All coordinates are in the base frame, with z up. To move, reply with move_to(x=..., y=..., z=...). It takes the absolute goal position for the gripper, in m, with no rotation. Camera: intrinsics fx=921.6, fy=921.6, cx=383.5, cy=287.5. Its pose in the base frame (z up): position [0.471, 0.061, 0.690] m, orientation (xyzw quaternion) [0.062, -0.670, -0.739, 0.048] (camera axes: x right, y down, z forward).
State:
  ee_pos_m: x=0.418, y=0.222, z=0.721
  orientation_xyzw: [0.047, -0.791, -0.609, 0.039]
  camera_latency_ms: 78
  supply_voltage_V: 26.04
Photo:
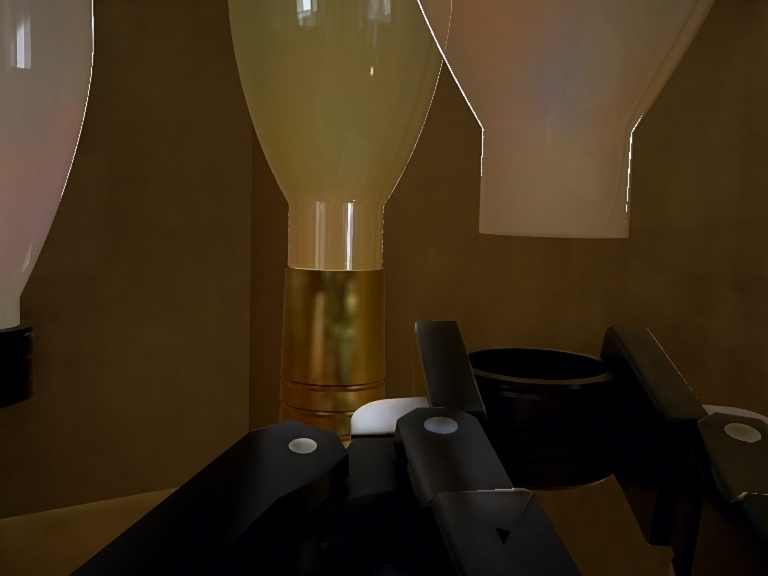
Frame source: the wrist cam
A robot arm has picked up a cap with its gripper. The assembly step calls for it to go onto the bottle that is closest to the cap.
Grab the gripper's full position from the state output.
x=0.418, y=0.222, z=0.721

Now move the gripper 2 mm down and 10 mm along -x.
move_to(x=0.408, y=0.222, z=0.719)
